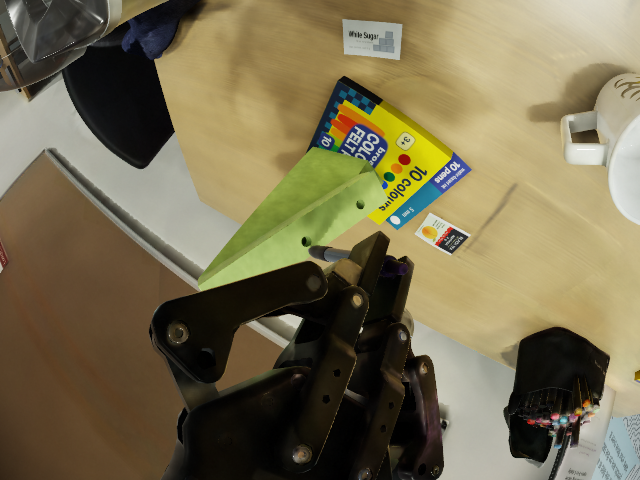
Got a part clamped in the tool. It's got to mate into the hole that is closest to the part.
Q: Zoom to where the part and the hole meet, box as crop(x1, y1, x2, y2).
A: crop(260, 210, 360, 310)
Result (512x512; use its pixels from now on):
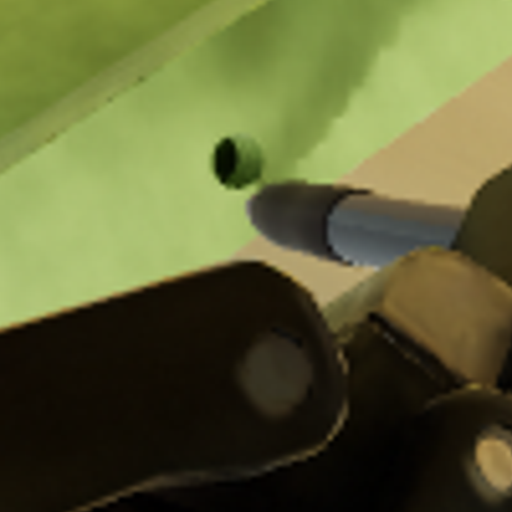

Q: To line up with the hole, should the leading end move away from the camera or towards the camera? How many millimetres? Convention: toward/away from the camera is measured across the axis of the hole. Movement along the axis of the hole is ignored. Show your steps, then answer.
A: Leading end at [254, 207], hole at [238, 161]
Gap along the axis ≈ 2.4 mm
Pushed straight in, it lands at [249, 206]
Its miss has a component of 20.3 px away from the camera
Scale that way ≈ 5.4 px/mm
Offset = 20.3 / 5.4 = 3.8 mm
So: 3.8 mm towards

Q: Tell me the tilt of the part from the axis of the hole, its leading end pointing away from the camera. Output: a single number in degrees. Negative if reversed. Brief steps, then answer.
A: Leading end at [254, 207]
50 mm back along its center line: [354, 228]
If it were straight, that would be at [384, 238]
The difference has a component of 30.9 px towards the camera
At about 6.39 px/mm, that's 30.9 / 6.39 = 4.8 mm
Its back end leans asin(4.8 / 50) = 6° that way, so its leading end points away from the camera
So: 6

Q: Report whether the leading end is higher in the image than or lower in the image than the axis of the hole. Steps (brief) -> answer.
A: Leading end at [254, 207], hole at [238, 161]
Gap along the axis ≈ 2.4 mm
Pushed straight in, it lands at [249, 206]
Its miss has a component of 41.5 px down in the image
Scale that way ≈ 5.8 px/mm
Offset = 41.5 / 5.8 = 7.2 mm
So: lower
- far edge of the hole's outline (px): [263, 166]
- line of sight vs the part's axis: 16°
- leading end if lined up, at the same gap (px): [243, 162]
